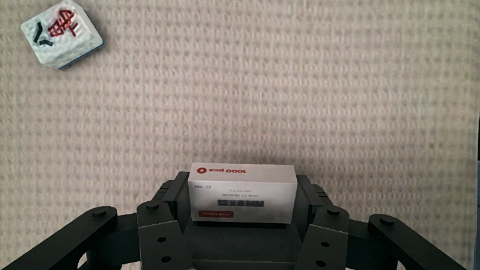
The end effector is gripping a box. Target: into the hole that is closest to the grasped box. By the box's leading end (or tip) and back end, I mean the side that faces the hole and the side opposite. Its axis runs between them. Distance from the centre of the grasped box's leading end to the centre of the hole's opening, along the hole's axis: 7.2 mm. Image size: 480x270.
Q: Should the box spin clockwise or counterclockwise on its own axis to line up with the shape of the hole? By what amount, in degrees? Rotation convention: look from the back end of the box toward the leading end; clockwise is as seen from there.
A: clockwise, 0.2°
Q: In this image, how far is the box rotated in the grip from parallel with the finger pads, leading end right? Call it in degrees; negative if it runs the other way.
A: 0.1
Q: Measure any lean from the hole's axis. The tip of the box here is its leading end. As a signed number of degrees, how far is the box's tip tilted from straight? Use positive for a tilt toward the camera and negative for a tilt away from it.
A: -15.9°
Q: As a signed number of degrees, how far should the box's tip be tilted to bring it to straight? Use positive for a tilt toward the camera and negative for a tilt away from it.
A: +15.9°
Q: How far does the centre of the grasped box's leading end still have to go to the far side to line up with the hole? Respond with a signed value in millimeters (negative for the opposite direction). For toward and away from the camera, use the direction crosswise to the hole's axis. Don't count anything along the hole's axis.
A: 3.5
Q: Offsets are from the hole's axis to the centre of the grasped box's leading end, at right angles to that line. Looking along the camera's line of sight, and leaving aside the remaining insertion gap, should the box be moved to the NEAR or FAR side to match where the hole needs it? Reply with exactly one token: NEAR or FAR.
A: FAR
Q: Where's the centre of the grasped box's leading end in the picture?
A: [241, 212]
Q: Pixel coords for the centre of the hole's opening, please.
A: [241, 219]
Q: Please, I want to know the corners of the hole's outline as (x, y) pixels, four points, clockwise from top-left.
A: [196, 210], [286, 213], [291, 229], [192, 226]
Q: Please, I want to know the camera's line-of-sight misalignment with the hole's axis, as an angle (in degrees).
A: 56.7°
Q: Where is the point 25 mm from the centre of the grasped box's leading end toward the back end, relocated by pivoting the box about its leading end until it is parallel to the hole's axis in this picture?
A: [242, 172]
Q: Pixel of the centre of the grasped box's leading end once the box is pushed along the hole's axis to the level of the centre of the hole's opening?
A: [241, 223]
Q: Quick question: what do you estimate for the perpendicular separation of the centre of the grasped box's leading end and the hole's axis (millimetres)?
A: 3.5 mm
